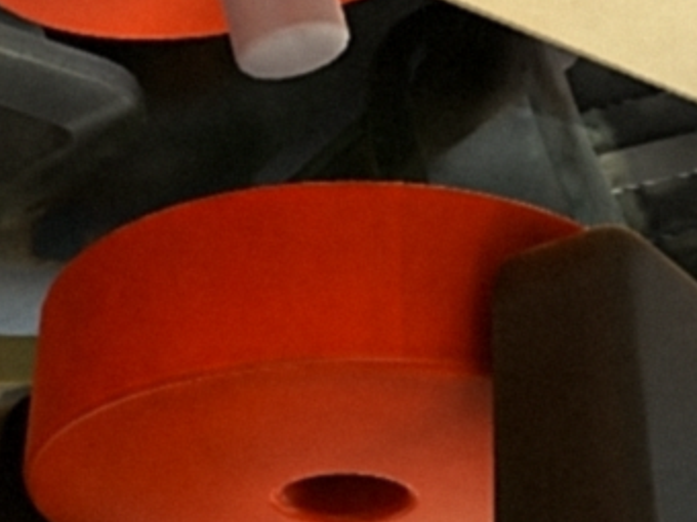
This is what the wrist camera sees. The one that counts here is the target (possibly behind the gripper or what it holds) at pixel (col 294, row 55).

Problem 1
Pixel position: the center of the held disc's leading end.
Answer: (355, 330)

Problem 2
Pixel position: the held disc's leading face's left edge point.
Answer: (50, 345)

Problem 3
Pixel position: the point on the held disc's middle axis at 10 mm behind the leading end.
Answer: (354, 493)

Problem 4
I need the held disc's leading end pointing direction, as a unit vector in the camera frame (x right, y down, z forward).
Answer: [-0.01, -0.82, 0.58]

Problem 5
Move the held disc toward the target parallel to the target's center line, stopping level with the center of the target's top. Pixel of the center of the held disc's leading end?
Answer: (296, 111)

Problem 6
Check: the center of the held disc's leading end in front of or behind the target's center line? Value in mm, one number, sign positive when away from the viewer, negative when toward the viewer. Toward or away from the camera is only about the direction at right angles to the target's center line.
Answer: 8.6

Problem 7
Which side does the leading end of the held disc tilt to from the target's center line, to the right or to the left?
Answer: Right

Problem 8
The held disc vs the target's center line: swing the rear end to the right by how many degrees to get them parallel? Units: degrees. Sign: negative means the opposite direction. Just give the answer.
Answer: 14

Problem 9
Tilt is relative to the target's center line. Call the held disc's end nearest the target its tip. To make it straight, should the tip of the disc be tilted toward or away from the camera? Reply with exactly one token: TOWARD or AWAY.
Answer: TOWARD

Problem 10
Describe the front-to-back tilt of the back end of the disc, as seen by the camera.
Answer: Leaning toward the camera
